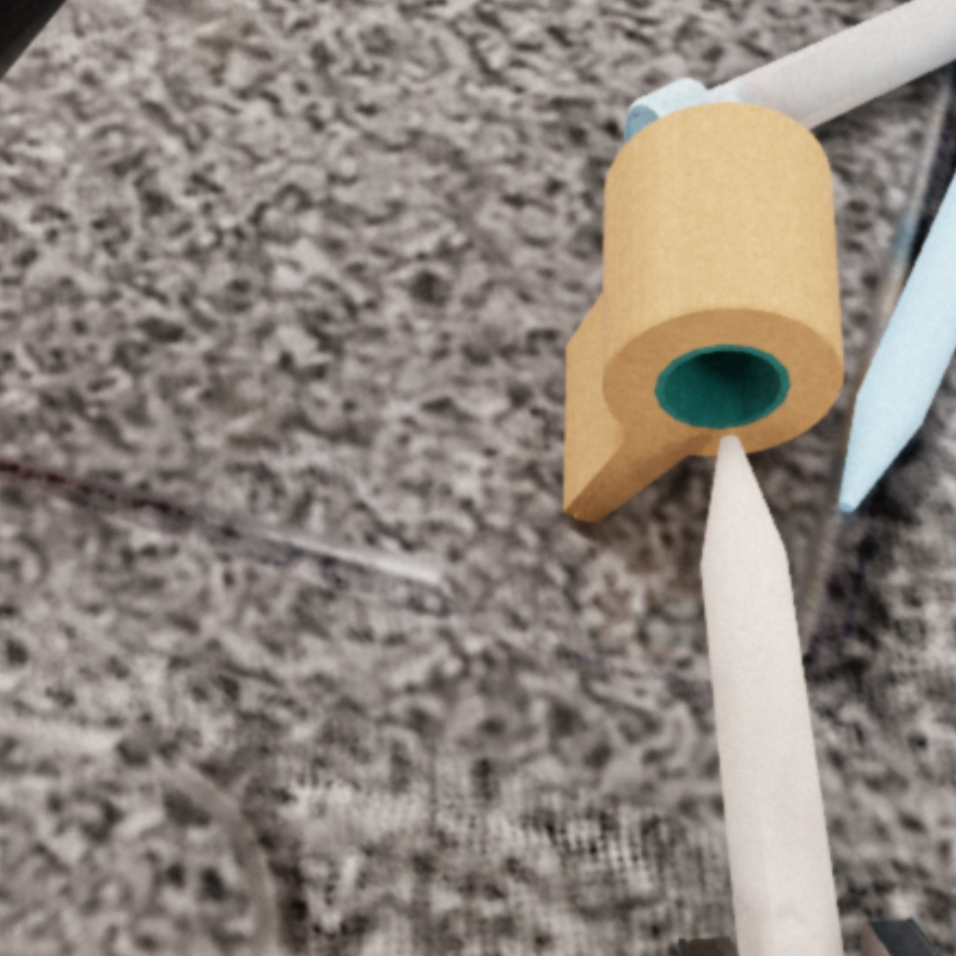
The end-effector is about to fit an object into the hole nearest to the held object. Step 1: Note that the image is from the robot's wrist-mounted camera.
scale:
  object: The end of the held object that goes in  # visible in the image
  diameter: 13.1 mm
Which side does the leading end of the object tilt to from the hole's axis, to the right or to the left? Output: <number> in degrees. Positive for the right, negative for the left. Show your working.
Leading end at (729, 440)
50 mm back along its center line: (763, 728)
If it were straight, that would be at (737, 733)
The difference has a component of 26.3 px to the right
At about 6.9 px/mm, that's 26.3 / 6.9 = 3.8 mm
Its tail end leans asin(3.8 / 50) = 4° that way, so its leading end points to the left
=> -4

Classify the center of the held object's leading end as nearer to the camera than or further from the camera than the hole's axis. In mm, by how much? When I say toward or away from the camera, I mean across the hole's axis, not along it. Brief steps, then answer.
Leading end at (729, 440), hole at (722, 388)
Gap along the axis ≈ 3.7 mm
Pushed straight in, it lands at (728, 421)
Its miss has a component of 32.6 px further from the camera
Scale that way ≈ 3.89 px/mm
Offset = 32.6 / 3.89 = 8.4 mm
=> further, 8.4 mm

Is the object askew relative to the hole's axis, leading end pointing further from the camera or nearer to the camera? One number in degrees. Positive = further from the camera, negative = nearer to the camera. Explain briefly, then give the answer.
If it were straight, the object would be seen about 56° from end-on
It's seen about 55° from end-on
Its tail end leans 56 - 55 = 1° nearer to the camera, so its leading end points further from the camera
=> 1
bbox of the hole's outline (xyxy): [663, 350, 781, 424]
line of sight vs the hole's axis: 54 deg
